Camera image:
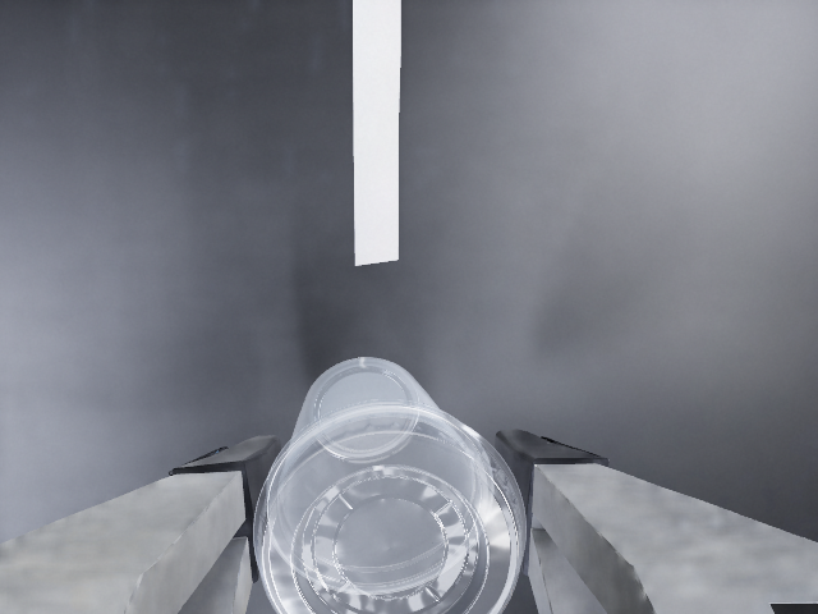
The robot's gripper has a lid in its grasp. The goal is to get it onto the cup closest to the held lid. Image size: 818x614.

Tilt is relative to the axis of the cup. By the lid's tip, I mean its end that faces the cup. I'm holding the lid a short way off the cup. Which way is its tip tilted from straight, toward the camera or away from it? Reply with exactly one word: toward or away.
away
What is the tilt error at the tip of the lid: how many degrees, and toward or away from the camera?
12° away from the camera
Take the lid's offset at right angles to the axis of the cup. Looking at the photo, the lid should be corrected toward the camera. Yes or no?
No
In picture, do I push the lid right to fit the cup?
No
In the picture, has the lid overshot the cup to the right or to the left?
It has overshot to the right.
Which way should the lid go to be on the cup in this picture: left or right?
left
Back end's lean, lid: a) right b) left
b
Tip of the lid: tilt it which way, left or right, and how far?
5° to the left
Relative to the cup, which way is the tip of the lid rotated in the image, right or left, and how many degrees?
Right, 5 degrees
